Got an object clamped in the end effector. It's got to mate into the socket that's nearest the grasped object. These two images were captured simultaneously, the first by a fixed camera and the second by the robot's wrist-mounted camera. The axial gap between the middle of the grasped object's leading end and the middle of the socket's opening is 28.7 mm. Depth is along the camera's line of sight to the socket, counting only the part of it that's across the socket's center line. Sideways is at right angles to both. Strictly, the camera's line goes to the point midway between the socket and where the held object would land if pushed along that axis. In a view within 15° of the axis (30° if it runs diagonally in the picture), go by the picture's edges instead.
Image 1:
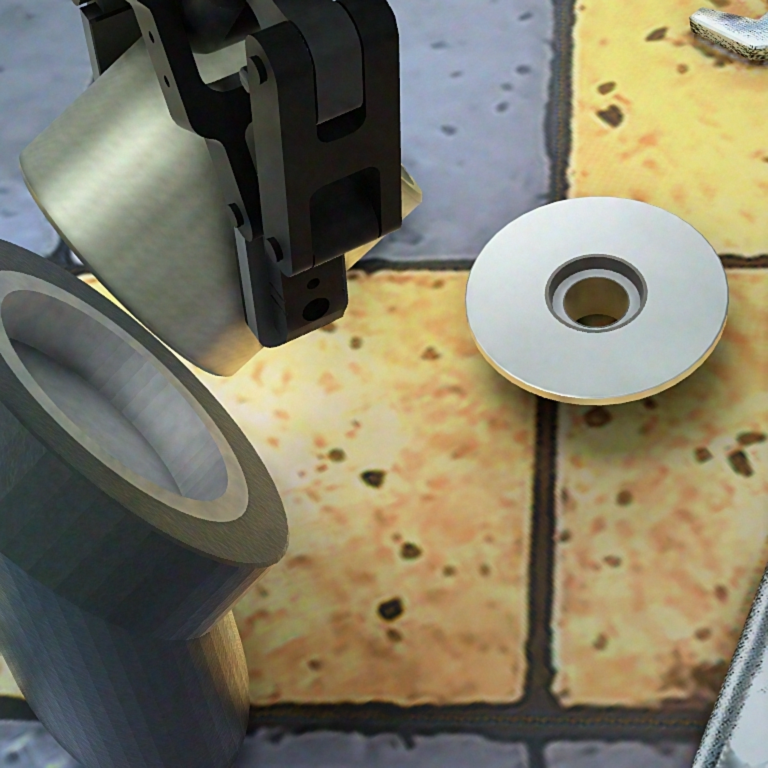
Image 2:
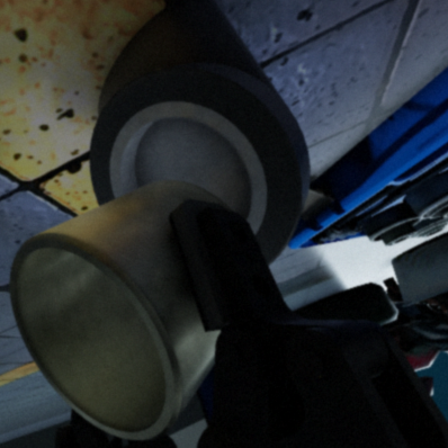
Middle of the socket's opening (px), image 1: (117, 393)
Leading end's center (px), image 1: (125, 266)
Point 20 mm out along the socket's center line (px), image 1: (172, 334)
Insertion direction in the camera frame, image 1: [-0.68, 0.70, 0.24]
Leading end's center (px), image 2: (181, 257)
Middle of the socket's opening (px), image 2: (179, 188)
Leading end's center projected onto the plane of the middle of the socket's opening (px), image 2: (206, 227)
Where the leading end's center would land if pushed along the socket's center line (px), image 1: (45, 355)

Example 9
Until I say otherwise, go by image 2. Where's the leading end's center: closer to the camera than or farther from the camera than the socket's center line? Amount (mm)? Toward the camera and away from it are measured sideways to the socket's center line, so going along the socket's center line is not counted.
5.7 mm farther

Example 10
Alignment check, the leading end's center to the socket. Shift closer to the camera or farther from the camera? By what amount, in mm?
5.7 mm closer

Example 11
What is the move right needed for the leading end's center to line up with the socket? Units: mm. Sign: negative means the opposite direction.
-22.4

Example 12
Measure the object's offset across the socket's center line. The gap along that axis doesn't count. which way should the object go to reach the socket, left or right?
left
